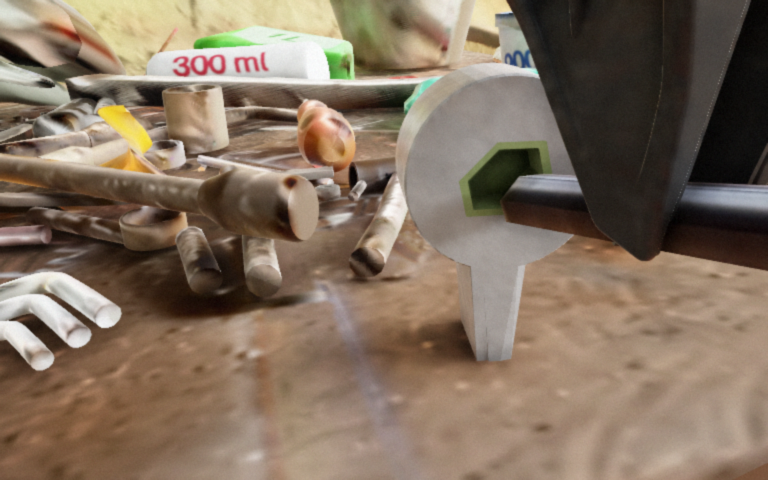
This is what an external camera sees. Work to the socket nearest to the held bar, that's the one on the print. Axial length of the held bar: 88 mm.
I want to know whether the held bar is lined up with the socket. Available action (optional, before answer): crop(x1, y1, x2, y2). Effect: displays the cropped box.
crop(430, 100, 610, 280)
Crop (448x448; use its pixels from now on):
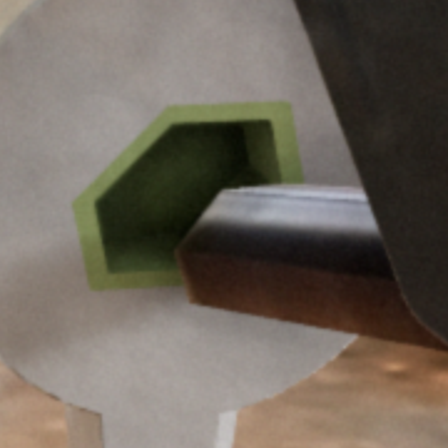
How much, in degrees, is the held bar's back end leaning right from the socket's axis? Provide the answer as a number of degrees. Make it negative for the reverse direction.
17
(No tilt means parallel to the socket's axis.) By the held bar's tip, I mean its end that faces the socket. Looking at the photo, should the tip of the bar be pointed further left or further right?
It should be pointed further right.
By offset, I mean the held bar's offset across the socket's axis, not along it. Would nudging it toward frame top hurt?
No
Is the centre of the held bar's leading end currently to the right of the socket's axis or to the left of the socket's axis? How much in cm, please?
0.35 cm right
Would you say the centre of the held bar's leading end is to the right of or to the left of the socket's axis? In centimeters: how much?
0.35 cm right
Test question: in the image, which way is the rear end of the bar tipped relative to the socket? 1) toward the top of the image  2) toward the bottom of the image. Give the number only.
1
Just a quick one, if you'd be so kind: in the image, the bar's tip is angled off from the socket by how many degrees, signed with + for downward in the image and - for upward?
+14°
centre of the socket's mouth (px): (189, 197)
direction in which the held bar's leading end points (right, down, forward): [-0.36, -0.13, 0.92]
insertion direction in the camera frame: [-0.08, -0.40, 0.91]
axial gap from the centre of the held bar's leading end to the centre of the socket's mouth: 0.25 cm
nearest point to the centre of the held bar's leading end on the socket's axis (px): (197, 205)
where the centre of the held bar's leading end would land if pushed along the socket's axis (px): (222, 233)
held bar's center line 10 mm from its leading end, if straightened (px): (266, 280)
